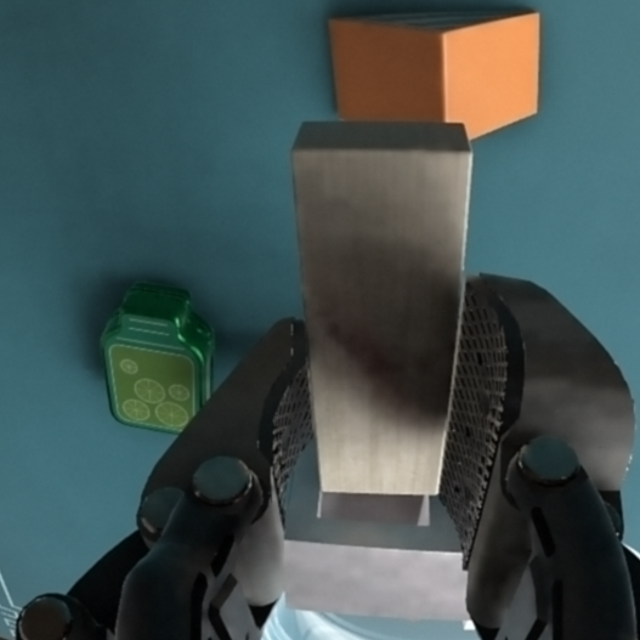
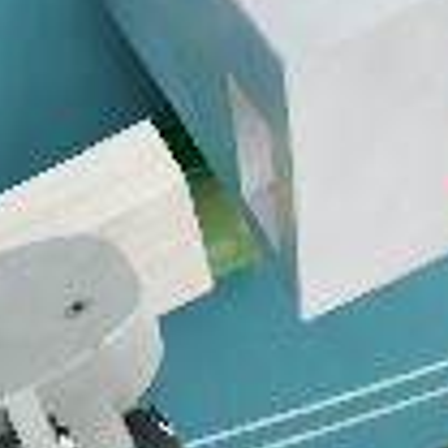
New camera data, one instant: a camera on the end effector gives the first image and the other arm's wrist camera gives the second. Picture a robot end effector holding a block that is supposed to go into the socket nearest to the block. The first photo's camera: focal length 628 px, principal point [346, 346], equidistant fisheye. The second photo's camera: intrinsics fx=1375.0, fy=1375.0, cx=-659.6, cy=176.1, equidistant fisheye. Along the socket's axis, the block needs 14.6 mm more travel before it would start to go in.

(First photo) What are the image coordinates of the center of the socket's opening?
[374, 499]

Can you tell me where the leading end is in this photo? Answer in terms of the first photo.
[380, 471]

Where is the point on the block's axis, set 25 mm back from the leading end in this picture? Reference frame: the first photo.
[380, 405]

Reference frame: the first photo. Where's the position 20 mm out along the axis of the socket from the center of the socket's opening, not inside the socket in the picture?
[381, 453]

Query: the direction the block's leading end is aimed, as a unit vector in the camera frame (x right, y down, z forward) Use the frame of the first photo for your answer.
[0.03, 0.76, 0.64]

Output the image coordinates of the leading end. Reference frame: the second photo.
[183, 205]

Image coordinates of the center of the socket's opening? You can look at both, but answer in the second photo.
[255, 164]

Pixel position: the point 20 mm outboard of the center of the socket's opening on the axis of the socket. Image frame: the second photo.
[151, 211]

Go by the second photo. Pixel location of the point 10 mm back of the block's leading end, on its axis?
[131, 231]

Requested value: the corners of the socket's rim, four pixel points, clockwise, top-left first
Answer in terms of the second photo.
[226, 68], [269, 130], [279, 256], [242, 194]

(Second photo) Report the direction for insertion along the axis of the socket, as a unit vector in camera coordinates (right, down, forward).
[0.85, -0.38, -0.36]

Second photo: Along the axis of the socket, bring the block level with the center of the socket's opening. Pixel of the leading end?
[259, 170]

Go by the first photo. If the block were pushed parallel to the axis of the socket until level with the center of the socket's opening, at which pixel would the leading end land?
[375, 504]

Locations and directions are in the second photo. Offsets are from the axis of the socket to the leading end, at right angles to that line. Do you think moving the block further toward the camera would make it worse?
Yes

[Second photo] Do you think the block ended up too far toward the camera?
Yes

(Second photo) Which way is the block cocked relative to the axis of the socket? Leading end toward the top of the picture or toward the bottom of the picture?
Up

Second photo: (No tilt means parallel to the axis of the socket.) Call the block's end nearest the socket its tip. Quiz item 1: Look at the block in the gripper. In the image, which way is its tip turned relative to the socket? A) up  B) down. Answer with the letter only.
A

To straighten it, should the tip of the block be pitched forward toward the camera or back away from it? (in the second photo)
The tip should be pitched back away from the camera.

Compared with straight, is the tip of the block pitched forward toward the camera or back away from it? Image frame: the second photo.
The tip is pitched forward toward the camera.

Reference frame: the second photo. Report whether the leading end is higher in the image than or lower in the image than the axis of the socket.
Lower

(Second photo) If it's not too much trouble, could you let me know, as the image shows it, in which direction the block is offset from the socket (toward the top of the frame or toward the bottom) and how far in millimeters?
Toward the bottom of the frame, 1.2 mm

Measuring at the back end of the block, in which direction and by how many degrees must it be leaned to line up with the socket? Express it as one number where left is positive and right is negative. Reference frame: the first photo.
-5°

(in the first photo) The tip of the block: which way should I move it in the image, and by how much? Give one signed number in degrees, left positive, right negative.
5°
